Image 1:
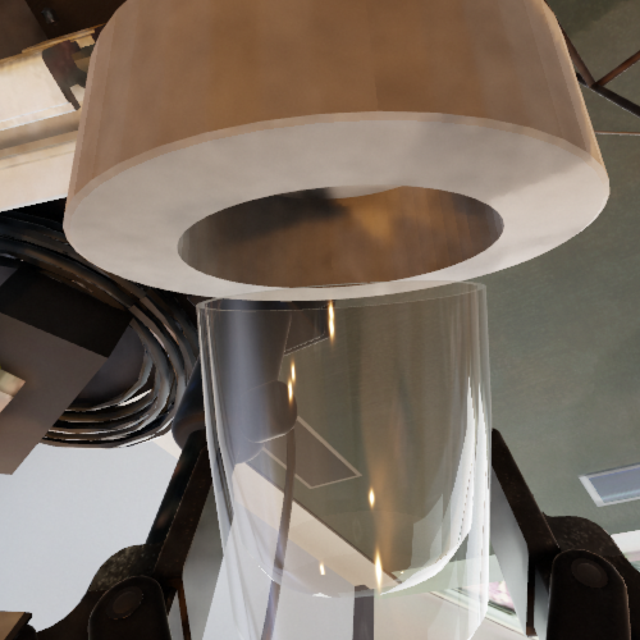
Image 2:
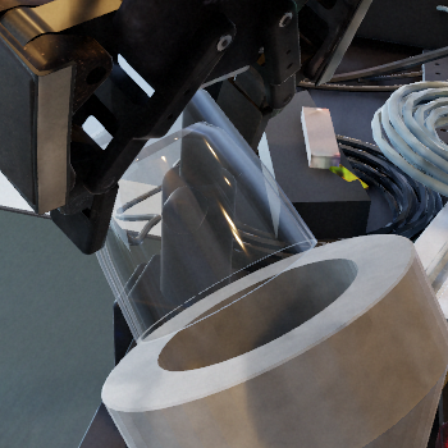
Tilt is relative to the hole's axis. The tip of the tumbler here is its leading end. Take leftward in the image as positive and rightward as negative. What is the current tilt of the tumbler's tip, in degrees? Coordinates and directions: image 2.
-3°
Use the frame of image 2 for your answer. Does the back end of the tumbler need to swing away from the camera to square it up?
No
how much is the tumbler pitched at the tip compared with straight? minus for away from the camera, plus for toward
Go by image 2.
+6°
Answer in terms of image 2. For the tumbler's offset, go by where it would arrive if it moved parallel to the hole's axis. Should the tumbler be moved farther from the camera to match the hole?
No
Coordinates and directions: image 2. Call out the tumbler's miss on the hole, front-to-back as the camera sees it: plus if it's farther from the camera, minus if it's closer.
+12 mm
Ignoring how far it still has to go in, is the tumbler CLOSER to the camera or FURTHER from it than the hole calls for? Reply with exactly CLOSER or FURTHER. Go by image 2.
FURTHER
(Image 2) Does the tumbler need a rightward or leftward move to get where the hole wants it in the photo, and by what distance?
Rightward, 6 mm
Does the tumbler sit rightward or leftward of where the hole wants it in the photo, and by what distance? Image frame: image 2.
Leftward, 6 mm
